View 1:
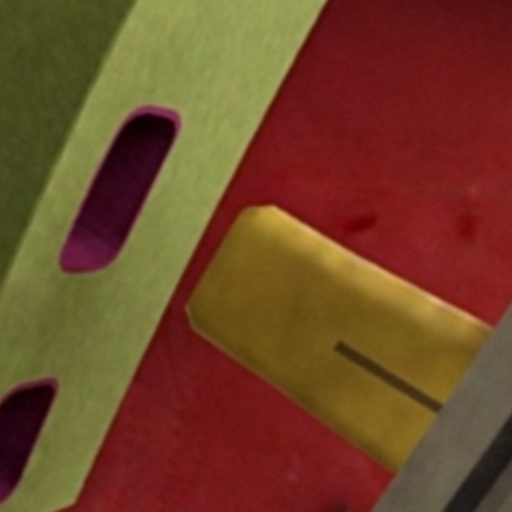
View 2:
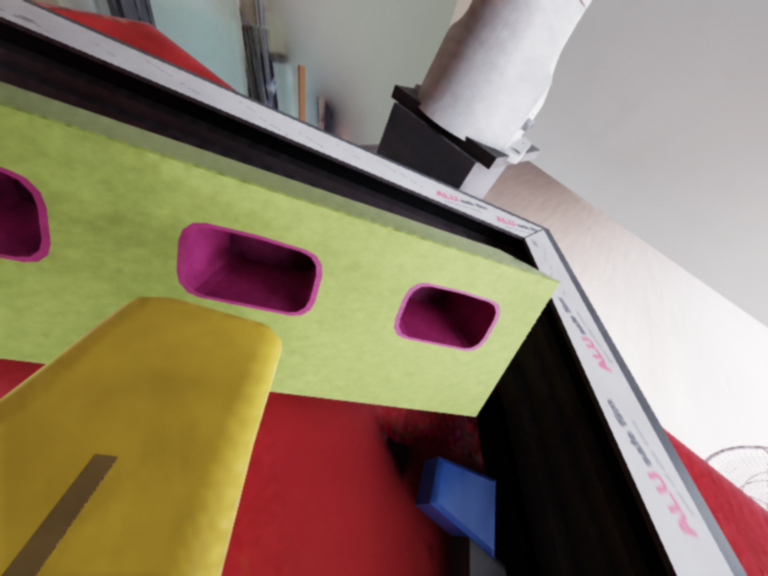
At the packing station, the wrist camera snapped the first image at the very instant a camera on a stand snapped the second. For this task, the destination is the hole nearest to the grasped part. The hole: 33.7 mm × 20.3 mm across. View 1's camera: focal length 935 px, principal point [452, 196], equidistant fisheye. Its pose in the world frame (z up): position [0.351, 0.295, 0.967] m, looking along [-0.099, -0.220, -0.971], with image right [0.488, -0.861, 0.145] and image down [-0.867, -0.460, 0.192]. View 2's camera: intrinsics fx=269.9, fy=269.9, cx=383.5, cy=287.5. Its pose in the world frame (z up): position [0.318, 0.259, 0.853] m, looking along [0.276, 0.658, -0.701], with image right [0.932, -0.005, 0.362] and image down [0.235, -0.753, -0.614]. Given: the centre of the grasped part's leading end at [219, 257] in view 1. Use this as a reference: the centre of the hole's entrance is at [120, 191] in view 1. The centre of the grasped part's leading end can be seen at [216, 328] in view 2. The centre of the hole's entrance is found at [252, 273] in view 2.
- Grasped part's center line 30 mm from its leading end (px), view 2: [94, 512]
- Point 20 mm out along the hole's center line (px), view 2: [227, 307]
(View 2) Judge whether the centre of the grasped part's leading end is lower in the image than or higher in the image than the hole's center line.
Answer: Lower
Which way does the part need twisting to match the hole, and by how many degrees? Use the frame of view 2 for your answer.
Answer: Counterclockwise, 6°
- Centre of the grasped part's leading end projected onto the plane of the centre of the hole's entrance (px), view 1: [126, 193]
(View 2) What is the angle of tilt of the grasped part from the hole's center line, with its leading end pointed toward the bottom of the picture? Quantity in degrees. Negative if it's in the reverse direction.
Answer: -10
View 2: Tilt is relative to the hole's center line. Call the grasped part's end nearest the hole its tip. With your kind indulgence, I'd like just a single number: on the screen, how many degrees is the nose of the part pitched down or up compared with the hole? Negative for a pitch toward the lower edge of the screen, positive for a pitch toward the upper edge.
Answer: +10°
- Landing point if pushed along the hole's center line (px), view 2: [250, 281]
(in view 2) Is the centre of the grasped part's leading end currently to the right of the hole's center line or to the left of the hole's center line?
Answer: Left
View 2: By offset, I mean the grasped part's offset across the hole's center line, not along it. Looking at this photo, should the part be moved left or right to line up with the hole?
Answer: It should be moved right.
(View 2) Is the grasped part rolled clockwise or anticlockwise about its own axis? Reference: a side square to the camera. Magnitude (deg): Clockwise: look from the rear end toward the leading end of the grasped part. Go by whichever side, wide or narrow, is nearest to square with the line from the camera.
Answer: Anticlockwise, 14 deg
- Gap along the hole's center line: 24.2 mm
